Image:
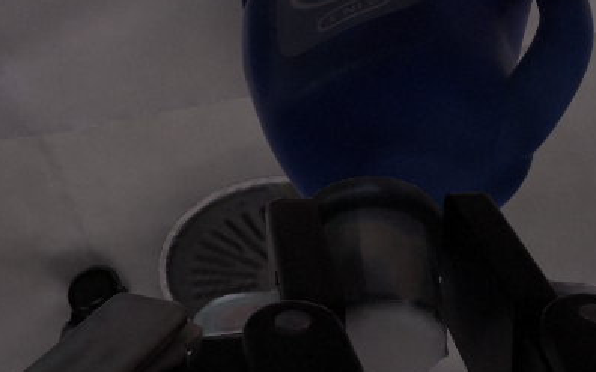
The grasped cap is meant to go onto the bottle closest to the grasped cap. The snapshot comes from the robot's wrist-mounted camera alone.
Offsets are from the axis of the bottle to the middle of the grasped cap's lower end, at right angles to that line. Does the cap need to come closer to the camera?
No.
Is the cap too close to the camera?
Yes.
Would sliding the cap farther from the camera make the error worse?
No
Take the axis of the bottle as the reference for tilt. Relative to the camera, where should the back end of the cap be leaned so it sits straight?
Away from the camera
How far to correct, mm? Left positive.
-9 mm
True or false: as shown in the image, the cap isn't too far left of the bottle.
False
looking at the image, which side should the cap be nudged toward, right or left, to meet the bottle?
right
